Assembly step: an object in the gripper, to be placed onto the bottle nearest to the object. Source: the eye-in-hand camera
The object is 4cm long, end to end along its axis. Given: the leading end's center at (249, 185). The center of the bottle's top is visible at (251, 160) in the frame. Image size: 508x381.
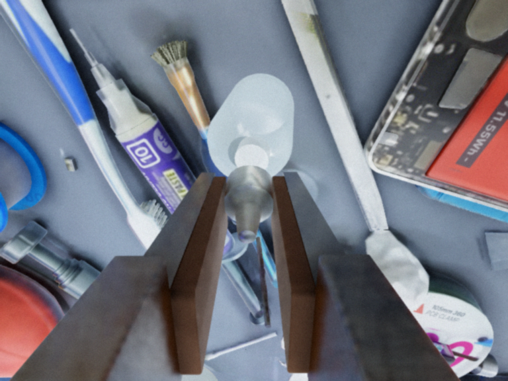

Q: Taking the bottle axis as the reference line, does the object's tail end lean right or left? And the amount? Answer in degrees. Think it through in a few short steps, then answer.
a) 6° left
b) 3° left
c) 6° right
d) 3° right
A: Leading end at (249, 185)
30 mm back along its center line: (244, 274)
If it were straight, that would be at (231, 266)
The difference has a component of 15.5 px right
At about 5.11 px/mm, that's 15.5 / 5.11 = 3.0 mm
Its tail end leans asin(3.0 / 30) = 6° that way, so its leading end points left
=> c

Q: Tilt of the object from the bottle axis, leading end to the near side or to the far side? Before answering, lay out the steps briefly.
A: If it were straight, the object would be seen about 33° from end-on
It's seen about 36° from end-on
Its tail end leans 36 - 33 = 3° to the far side, so its leading end points to the near side
=> near side

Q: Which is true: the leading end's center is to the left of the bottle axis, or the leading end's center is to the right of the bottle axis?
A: right

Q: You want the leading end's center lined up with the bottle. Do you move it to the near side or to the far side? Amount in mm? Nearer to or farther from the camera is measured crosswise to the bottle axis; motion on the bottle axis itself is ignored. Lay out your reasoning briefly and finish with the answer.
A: Leading end at (249, 185), bottle at (251, 160)
Gap along the axis ≈ 5.2 mm
Pushed straight on, it lands at (252, 175)
Its miss has a component of 14.9 px to the far side
Scale that way ≈ 3.06 px/mm
Offset = 14.9 / 3.06 = 4.9 mm
=> 4.9 mm to the near side
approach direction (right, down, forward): [0.11, -0.54, 0.84]
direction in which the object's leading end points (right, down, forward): [0.02, -0.60, 0.80]
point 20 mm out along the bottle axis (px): (241, 200)
